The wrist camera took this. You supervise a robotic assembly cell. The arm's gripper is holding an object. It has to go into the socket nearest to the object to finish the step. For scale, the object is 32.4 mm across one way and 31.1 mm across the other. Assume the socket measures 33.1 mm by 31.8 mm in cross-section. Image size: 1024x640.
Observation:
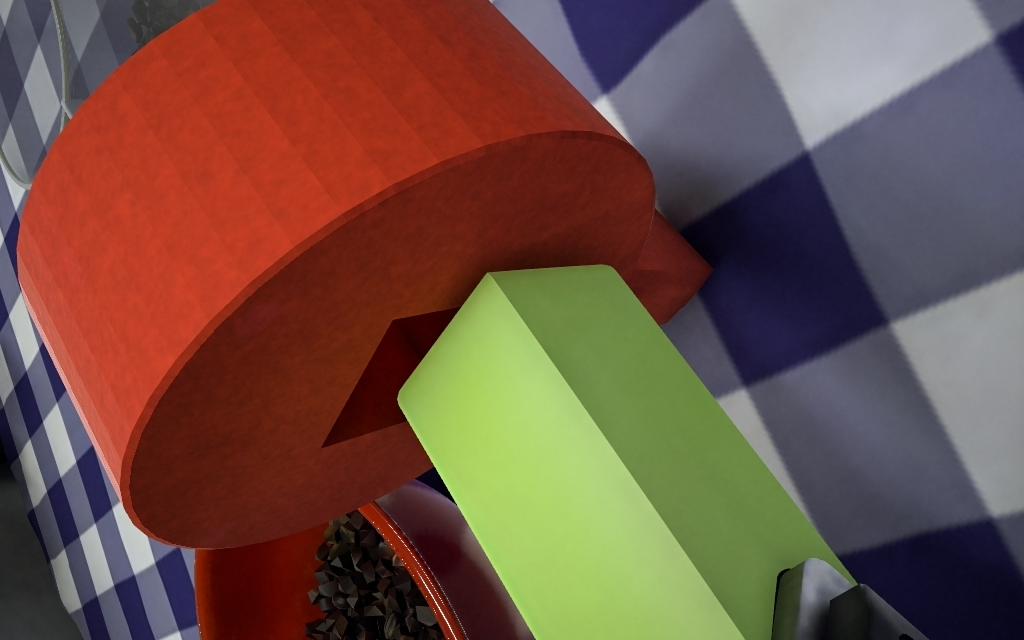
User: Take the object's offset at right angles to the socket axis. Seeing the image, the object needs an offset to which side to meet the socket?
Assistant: The left
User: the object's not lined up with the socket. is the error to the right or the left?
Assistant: to the right
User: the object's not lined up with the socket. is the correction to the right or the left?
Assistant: to the left
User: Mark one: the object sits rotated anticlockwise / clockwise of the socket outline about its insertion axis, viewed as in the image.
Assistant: clockwise
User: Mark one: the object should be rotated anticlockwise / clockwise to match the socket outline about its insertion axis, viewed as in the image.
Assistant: anticlockwise
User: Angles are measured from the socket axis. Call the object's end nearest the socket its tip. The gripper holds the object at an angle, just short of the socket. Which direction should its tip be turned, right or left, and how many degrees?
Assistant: Left, 4 degrees
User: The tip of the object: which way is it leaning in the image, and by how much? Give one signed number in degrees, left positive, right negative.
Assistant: -4°
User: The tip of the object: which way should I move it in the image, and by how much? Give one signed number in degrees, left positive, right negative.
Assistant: 4°
